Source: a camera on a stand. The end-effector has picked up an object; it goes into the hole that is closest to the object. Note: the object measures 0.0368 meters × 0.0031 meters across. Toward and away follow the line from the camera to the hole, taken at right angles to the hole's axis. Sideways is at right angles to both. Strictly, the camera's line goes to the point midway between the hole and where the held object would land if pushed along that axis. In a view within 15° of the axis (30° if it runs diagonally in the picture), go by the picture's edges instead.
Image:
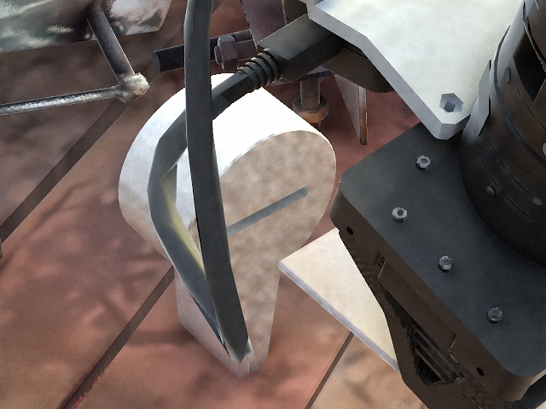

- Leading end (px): (322, 238)
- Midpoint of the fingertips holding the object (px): (469, 359)
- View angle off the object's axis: 58 deg
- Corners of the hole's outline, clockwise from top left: (216, 232), (308, 184), (307, 195), (216, 243)
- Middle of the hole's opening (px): (263, 213)

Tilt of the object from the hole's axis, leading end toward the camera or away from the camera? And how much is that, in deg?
Away, 1 deg
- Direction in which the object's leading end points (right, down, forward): [-0.63, -0.53, 0.56]

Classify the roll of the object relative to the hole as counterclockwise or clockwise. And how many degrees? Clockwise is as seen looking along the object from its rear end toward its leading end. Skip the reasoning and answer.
Counterclockwise, 4 deg
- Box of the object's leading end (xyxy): [277, 208, 365, 268]
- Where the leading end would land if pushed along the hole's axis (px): (274, 198)
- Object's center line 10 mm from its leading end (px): (343, 255)
